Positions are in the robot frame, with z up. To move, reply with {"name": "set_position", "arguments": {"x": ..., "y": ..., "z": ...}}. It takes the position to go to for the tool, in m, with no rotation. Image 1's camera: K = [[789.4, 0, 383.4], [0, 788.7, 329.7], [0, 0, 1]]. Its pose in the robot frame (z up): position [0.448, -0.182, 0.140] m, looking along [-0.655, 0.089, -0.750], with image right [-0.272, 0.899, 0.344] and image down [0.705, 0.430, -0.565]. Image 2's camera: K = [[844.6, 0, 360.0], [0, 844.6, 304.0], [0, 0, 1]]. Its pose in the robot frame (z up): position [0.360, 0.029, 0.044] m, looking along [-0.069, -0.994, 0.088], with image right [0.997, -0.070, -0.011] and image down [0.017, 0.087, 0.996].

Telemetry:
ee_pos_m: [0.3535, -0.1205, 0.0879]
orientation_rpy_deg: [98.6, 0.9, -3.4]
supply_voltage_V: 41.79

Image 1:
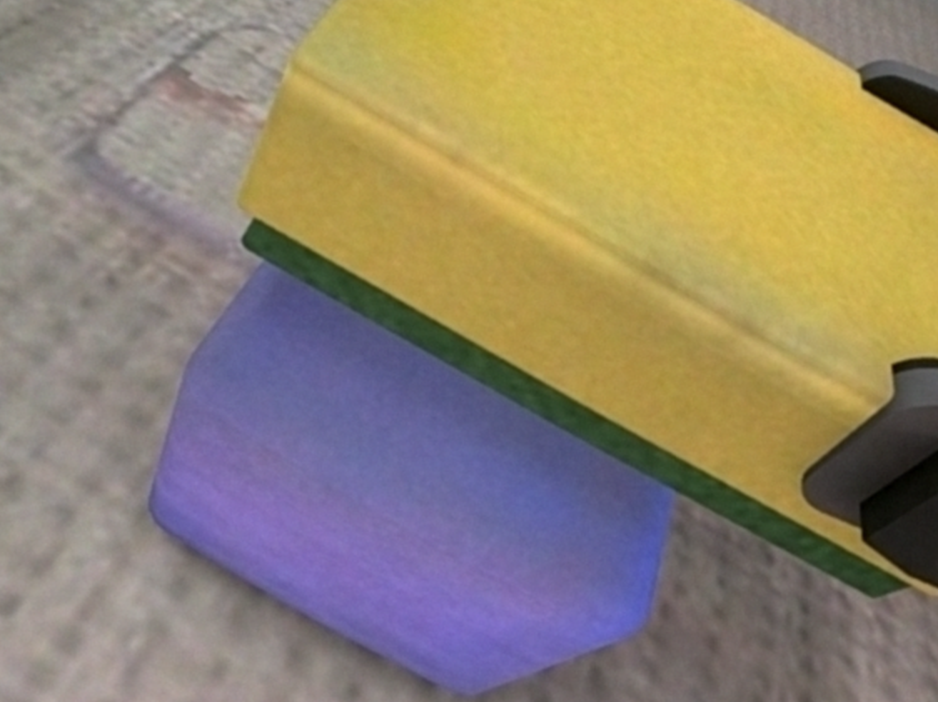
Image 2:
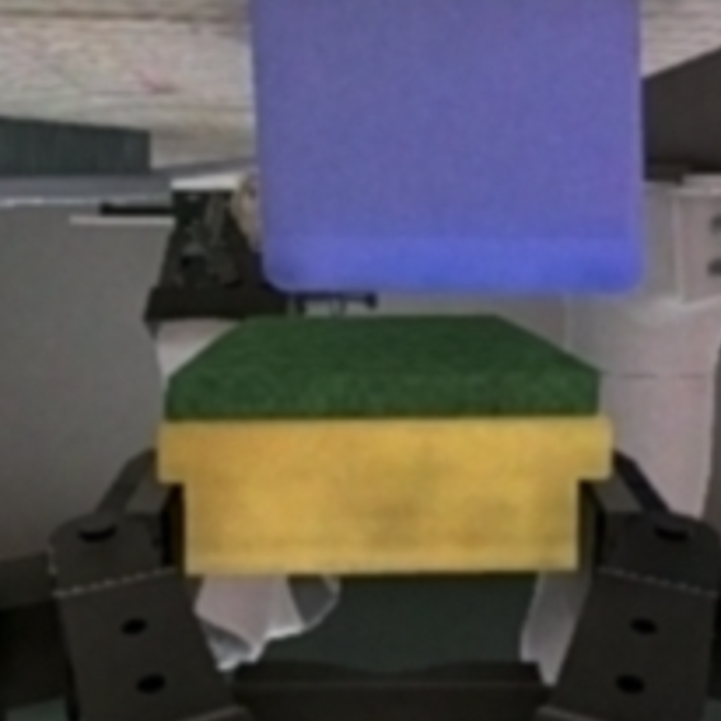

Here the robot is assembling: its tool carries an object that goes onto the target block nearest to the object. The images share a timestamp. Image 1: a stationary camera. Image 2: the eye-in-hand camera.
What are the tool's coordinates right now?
[0.3535, -0.1205, 0.0879]
